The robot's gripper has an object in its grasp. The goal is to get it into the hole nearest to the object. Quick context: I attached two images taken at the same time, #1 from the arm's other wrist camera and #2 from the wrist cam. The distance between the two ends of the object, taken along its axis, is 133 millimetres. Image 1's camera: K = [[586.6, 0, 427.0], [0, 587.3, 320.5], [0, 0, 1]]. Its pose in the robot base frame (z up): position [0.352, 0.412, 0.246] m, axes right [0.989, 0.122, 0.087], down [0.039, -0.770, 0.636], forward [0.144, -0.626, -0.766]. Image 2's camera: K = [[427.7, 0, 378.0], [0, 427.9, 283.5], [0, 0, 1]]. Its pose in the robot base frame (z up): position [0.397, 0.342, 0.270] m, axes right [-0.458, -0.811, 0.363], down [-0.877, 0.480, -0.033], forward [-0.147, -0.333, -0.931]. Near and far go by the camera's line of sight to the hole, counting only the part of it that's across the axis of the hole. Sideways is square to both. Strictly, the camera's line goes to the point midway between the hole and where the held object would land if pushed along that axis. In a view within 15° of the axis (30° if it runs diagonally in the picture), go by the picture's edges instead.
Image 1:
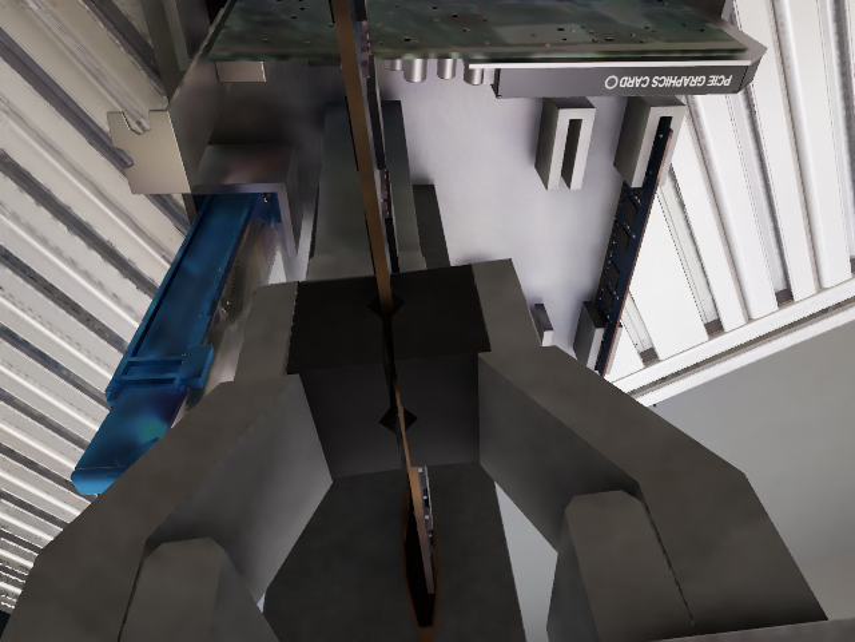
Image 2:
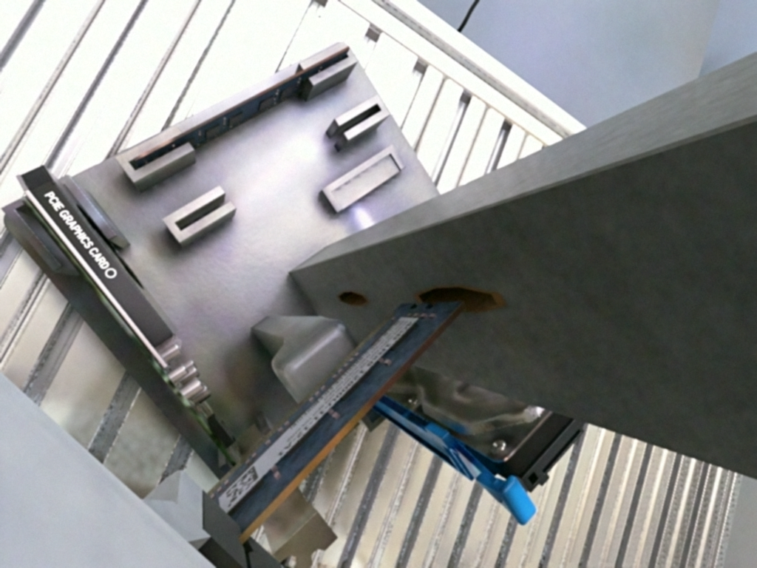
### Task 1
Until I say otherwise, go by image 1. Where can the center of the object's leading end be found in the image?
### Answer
(425, 523)
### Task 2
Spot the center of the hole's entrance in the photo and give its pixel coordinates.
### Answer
(420, 547)
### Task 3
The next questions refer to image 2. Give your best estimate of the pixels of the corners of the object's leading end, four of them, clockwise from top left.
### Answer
(401, 303), (464, 301), (467, 306), (404, 307)
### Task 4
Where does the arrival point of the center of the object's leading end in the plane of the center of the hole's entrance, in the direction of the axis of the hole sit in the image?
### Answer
(442, 294)
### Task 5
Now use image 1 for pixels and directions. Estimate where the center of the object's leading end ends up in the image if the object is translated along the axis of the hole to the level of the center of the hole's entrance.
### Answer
(425, 533)
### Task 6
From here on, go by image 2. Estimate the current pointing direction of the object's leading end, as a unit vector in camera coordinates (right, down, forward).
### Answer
[0.69, -0.64, 0.34]
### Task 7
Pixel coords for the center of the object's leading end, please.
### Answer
(430, 304)
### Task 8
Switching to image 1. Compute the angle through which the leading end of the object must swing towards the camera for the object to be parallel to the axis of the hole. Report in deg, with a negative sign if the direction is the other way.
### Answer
+3
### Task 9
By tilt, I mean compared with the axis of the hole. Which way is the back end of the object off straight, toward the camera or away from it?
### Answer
Toward the camera, by 3°.
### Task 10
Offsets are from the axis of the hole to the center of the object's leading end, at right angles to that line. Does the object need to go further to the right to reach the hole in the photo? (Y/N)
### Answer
N
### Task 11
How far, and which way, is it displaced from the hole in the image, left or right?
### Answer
1.1 mm right
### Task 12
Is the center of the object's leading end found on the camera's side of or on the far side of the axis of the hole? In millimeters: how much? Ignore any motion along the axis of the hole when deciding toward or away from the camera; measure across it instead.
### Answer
far side, 3.1 mm
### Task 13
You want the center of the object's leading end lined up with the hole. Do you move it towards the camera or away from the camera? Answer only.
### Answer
towards
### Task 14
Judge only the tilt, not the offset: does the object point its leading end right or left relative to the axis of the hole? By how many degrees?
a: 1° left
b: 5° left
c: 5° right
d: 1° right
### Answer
c
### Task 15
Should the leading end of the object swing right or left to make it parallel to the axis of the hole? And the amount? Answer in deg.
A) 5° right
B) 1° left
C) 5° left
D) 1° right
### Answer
C
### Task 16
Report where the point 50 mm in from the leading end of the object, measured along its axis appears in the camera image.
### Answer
(402, 364)
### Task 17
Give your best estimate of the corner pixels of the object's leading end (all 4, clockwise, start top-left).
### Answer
(417, 464), (422, 463), (434, 593), (428, 593)
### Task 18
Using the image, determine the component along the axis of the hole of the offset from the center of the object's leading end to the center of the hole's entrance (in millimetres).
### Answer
4.3 mm
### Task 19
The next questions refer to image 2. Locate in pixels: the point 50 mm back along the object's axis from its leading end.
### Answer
(271, 464)
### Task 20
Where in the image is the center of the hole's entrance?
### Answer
(451, 298)
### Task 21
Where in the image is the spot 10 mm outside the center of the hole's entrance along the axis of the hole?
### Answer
(421, 323)
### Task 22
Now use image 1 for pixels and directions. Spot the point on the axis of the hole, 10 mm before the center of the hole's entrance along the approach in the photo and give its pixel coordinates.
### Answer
(420, 521)
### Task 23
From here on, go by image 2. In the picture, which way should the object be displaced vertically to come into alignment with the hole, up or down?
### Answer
Down
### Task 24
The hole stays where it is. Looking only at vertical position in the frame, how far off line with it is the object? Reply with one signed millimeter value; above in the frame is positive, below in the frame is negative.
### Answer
+2.3 mm
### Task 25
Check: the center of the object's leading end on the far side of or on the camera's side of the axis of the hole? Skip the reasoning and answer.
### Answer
far side
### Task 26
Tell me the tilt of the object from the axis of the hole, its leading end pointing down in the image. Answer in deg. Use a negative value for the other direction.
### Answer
-5
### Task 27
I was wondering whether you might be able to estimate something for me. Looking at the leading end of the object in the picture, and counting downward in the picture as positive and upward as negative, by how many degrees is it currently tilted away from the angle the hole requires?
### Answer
-5°
